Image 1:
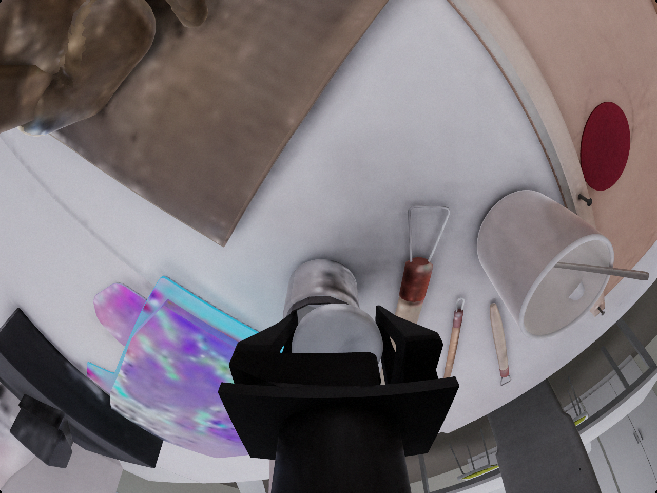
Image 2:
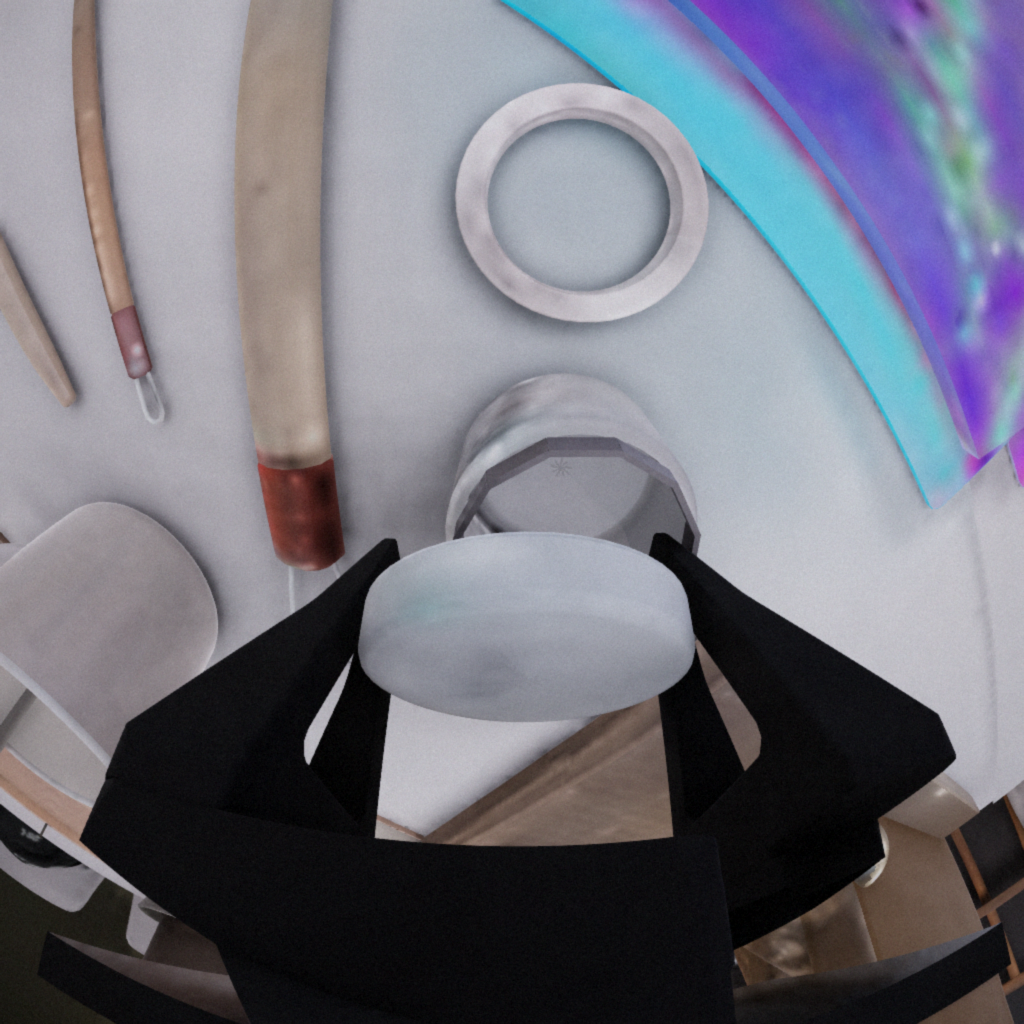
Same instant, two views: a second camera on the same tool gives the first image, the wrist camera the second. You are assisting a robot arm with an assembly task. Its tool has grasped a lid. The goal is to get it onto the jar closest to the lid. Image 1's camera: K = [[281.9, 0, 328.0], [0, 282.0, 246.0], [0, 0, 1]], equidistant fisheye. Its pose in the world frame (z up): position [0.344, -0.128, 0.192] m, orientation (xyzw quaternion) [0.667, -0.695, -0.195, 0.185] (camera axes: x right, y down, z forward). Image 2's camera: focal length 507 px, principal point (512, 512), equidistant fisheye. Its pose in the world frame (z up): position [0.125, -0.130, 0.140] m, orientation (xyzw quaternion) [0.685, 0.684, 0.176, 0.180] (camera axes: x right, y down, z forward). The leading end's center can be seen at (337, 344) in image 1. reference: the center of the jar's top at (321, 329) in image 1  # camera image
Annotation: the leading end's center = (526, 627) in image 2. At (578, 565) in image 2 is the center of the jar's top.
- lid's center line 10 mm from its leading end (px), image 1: (337, 351)
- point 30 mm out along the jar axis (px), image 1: (320, 361)
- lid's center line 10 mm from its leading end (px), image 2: (526, 676)
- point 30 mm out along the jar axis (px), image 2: (596, 667)
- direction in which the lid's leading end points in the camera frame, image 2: [0.01, -0.78, 0.63]
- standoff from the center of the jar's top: 17 mm
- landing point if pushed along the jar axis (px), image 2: (525, 575)
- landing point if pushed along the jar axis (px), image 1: (336, 326)
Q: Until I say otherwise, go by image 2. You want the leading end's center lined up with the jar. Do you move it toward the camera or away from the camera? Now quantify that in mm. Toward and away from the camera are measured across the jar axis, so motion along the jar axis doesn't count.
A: toward, 1 mm
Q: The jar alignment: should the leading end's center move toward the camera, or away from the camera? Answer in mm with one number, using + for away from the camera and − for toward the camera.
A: -1
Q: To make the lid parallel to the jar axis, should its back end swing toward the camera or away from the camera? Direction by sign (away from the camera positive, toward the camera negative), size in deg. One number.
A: -22
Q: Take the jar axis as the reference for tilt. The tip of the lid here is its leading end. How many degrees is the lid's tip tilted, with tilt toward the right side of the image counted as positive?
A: 3°
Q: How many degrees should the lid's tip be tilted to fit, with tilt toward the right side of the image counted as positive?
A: -3°
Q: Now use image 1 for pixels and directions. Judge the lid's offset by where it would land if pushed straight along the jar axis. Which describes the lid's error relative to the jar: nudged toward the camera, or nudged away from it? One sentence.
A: It's nudged toward the camera.
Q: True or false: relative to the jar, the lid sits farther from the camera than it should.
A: False
